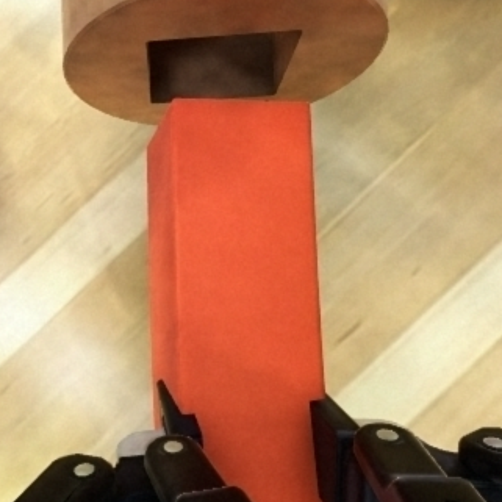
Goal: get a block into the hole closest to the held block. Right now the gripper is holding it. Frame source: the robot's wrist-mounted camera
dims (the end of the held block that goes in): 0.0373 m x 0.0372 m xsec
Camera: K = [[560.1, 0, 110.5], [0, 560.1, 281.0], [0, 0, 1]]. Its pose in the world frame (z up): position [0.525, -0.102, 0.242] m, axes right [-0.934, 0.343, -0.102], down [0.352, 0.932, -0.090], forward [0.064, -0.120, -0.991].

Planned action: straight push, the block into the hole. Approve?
Not yet. Twist the block 13° anticlockwise, as seen from its tail end. Then push it straight in.

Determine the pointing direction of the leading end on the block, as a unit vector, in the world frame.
[-0.32, -0.95, 0.00]

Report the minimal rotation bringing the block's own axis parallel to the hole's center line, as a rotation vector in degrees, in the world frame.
[0, 0, 0]

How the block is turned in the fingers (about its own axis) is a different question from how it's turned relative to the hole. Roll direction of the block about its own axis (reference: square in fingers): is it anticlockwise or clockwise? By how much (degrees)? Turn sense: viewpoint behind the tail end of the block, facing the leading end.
clockwise, 7°

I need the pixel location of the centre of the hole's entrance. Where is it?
[217, 71]

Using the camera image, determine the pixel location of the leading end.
[220, 125]

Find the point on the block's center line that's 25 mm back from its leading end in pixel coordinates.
[224, 211]

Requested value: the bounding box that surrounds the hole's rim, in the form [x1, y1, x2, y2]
[145, 29, 304, 104]

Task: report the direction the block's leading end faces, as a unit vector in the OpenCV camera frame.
[-0.02, -1.00, 0.09]

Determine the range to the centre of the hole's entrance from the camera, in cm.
17.5 cm

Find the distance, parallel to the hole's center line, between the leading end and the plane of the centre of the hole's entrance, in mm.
16 mm

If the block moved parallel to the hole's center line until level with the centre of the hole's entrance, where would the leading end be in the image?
[218, 72]

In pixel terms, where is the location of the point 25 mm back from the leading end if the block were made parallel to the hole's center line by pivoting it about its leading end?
[224, 211]

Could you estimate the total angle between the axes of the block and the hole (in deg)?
0°
